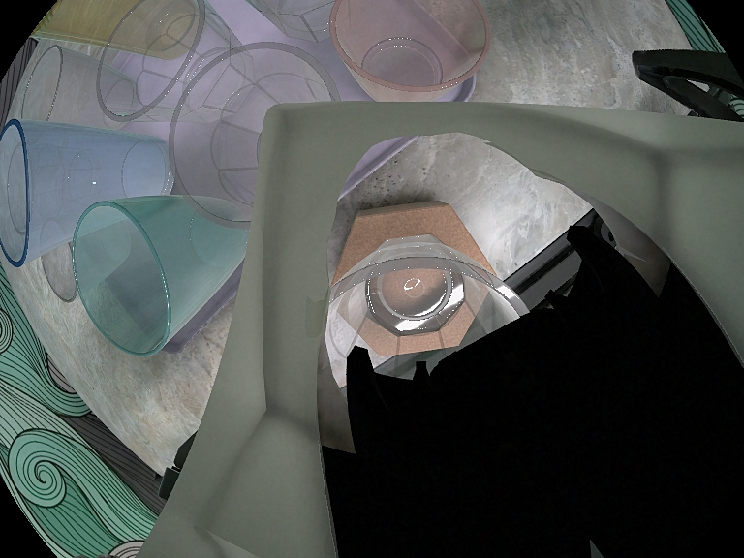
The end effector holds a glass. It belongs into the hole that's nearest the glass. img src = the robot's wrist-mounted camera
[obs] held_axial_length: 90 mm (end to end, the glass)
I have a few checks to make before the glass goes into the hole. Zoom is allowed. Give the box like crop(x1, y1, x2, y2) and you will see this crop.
crop(320, 150, 550, 380)
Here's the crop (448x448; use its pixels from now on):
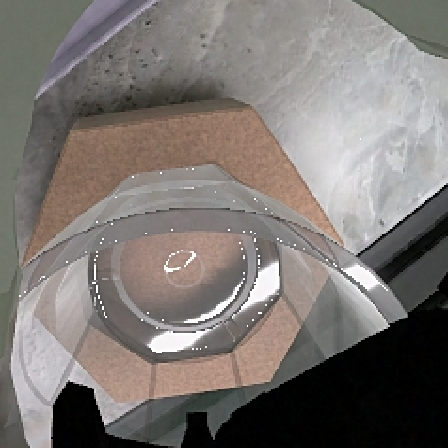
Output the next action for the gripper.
Swing the glass's back end 4 degrees right, pivoting on its leading end. Shift the glass 1.2 mm left and 3.5 mm away from the camera. Then slide it straight in.
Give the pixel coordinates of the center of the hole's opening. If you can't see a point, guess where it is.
(181, 268)
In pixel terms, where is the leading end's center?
(184, 265)
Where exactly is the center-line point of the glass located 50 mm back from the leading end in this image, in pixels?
(189, 340)
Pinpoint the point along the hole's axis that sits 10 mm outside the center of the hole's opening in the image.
(184, 280)
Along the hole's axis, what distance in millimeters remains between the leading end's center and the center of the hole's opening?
6.4 mm
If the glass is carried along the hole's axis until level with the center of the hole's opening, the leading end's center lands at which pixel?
(181, 258)
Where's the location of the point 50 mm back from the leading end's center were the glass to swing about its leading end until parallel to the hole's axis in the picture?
(206, 342)
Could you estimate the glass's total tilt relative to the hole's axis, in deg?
5 degrees
